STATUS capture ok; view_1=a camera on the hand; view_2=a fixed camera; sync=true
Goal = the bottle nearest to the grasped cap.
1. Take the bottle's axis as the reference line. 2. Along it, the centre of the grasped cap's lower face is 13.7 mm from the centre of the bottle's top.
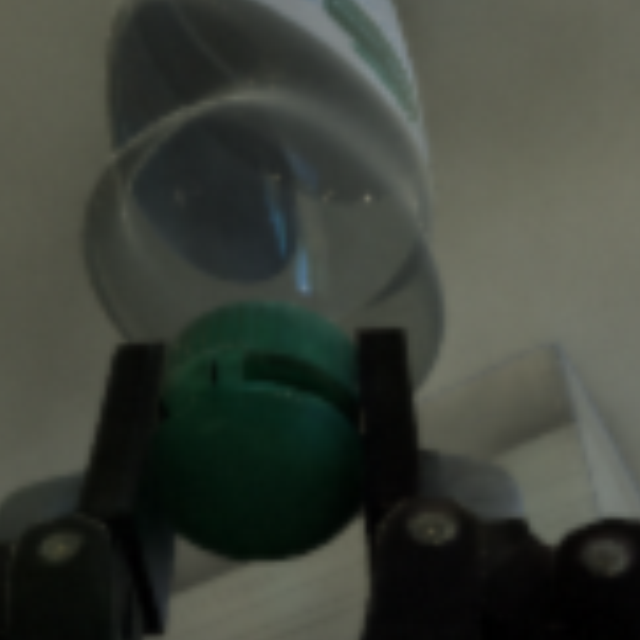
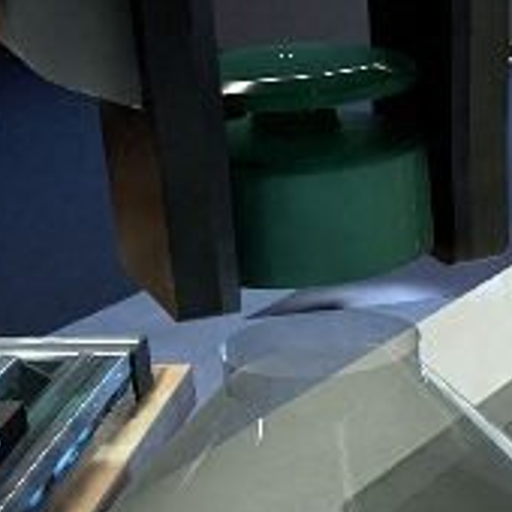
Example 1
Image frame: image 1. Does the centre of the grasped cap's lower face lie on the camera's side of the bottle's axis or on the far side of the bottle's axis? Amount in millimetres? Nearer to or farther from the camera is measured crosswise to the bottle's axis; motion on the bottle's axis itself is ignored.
Camera's side, 6 mm

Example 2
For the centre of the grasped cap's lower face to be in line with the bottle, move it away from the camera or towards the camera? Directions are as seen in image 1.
Away

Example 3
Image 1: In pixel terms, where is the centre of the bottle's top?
(260, 370)

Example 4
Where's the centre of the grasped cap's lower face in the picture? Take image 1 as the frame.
(263, 390)

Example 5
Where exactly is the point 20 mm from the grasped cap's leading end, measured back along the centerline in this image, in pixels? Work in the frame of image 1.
(257, 478)

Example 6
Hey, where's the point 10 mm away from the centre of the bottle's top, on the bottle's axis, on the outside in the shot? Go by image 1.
(258, 407)

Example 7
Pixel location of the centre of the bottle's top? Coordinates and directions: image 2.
(324, 376)

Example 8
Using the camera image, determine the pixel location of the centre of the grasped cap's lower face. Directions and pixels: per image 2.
(306, 249)

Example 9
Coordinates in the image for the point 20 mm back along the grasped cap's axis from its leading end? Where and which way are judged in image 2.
(290, 74)

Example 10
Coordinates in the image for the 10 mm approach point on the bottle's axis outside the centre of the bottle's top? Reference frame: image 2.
(316, 294)

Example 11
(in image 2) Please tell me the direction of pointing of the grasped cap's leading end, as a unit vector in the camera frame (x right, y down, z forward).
[0.05, 0.89, 0.45]

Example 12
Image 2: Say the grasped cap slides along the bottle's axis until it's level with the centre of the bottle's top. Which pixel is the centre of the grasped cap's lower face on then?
(316, 360)

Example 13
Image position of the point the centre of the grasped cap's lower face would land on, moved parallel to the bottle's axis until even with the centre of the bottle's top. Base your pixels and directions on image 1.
(266, 339)
